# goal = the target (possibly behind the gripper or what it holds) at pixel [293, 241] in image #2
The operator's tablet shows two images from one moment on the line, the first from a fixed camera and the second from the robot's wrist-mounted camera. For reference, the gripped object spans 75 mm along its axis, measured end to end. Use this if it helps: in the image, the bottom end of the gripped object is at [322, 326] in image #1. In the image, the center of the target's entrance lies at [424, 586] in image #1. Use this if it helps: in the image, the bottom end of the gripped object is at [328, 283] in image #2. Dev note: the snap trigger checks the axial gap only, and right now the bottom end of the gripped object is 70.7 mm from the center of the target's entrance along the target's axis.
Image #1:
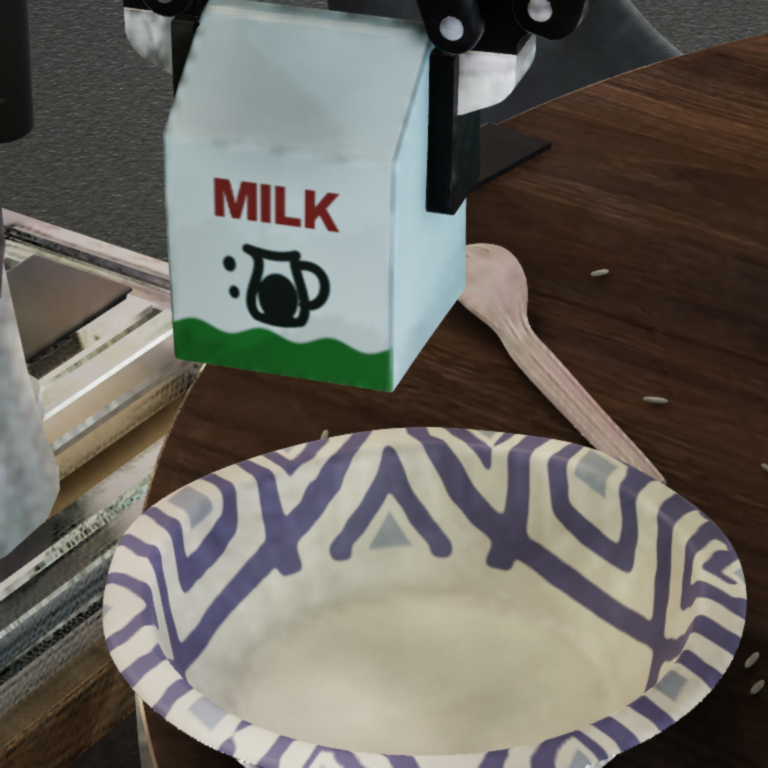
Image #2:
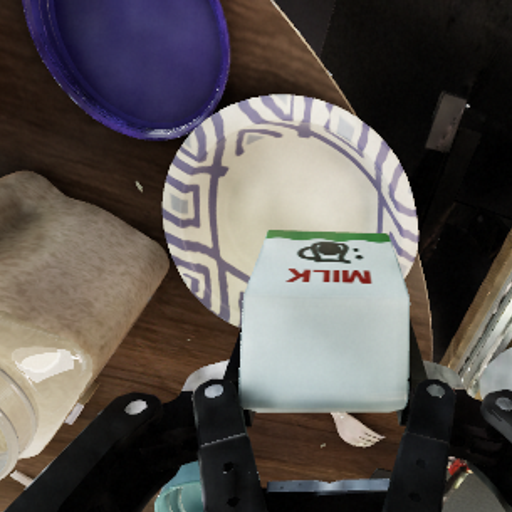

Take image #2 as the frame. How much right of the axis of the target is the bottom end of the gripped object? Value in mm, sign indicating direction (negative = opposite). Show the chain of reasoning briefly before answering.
Leading end at [328, 283], target at [293, 241]
Gap along the axis ≈ 70.7 mm
Pushed straight in, it lands at [328, 228]
Its miss has a component of 33.1 px right
Scale that way ≈ 1.68 px/mm
Offset = 33.1 / 1.68 = 19.7 mm
Final answer: 19.7

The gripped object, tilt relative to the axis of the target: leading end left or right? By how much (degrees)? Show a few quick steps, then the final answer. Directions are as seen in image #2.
Leading end at [328, 283]
50 mm back along its center line: [327, 351]
If it were straight, that would be at [327, 350]
The difference has a component of 0.2 px left
At about 2.84 px/mm, that's 0.2 / 2.84 = 0.1 mm
Its rear end leans asin(0.1 / 50) = 0° that way
Final answer: 0°

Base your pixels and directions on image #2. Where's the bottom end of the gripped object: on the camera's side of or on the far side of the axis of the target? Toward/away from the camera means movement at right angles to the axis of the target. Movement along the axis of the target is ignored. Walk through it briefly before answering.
Image #2: leading end at [328, 283], target at [293, 241]
Image #1: leading end at [322, 326], target at [424, 586]
Let g be the gap along the axis, d the offset away from image #2's camera, and s the offset to the right in image #2
s ≈ 19.7 mm
In image #2 it looks 15.0 mm out along the axis: 0.38 g + 0.92 d - 0.09 s = 15.0
In image #1 it looks 57.5 mm out along the axis: 0.83 g + 0.51 d + 0.23 s = 57.5
Solving: g = 70.5 mm, d = -10.9 mm
Final answer: Camera's side
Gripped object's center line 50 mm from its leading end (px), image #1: [318, 120]
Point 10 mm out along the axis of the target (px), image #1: [424, 551]
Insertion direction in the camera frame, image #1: [0.01, 0.87, 0.50]
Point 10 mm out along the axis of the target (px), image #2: [292, 247]
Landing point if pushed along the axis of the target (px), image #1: [328, 591]
